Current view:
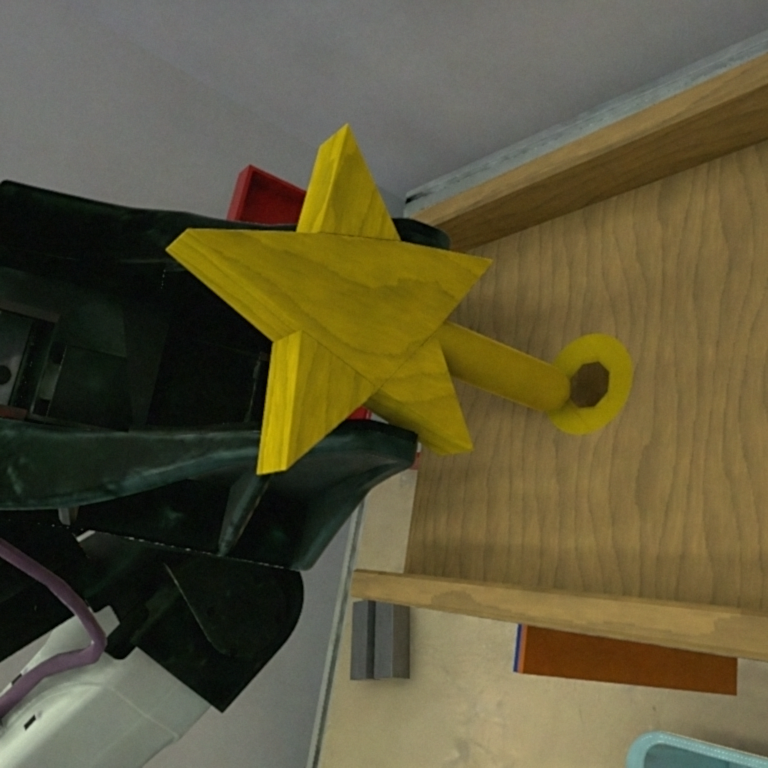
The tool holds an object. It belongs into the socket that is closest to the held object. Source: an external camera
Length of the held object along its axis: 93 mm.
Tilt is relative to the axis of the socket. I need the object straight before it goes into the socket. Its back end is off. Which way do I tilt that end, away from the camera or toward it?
Toward the camera.

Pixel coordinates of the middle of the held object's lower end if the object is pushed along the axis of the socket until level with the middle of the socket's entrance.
(563, 395)

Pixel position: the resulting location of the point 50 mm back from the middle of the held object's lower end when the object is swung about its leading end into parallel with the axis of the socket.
(394, 318)

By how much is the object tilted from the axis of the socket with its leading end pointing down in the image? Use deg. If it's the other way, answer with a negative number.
-2

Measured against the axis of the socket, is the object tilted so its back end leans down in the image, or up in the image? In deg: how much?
Down, 2 deg

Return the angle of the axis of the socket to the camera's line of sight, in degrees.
41 deg

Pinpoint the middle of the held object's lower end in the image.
(557, 392)

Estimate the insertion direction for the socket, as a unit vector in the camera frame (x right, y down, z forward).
[0.76, 0.29, 0.58]

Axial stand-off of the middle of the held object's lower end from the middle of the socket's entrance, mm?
2.2 mm

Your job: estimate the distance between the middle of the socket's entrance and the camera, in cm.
17.5 cm

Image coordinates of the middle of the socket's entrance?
(585, 383)

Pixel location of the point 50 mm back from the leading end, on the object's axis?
(382, 322)

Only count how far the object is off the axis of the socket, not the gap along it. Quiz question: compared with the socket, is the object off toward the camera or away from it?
Away from it
